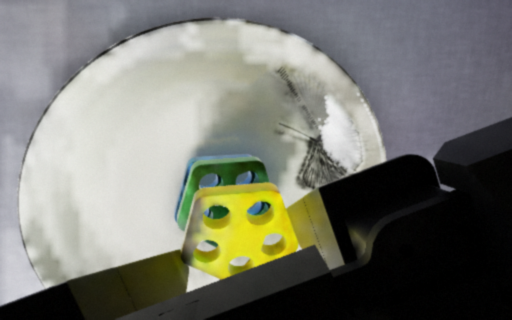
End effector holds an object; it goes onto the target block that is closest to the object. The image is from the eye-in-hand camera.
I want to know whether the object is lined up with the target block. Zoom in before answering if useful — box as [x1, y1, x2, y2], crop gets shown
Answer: [110, 100, 330, 320]
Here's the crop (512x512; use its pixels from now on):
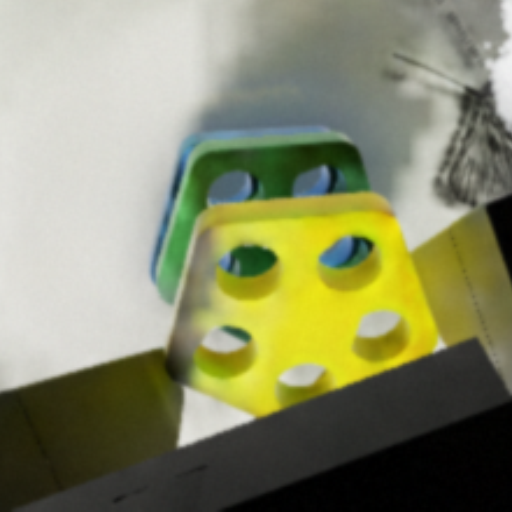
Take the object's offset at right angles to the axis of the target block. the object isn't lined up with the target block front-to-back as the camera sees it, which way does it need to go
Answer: forward, toward the camera
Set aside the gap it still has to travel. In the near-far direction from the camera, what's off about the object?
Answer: It's too far from the camera.
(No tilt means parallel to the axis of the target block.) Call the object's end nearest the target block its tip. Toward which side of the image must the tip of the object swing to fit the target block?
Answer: Left
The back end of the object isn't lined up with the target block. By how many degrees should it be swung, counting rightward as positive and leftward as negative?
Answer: +7°
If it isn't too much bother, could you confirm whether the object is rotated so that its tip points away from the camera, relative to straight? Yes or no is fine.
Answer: No
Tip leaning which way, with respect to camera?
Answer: Toward the camera.
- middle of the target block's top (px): (279, 246)
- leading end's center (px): (299, 299)
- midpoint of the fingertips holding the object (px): (301, 316)
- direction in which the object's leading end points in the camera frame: [-0.15, -0.40, 0.90]
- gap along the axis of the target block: 18.3 mm
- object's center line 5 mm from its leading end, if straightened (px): (304, 312)
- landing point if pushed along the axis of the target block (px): (282, 259)
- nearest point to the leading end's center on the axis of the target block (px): (295, 285)
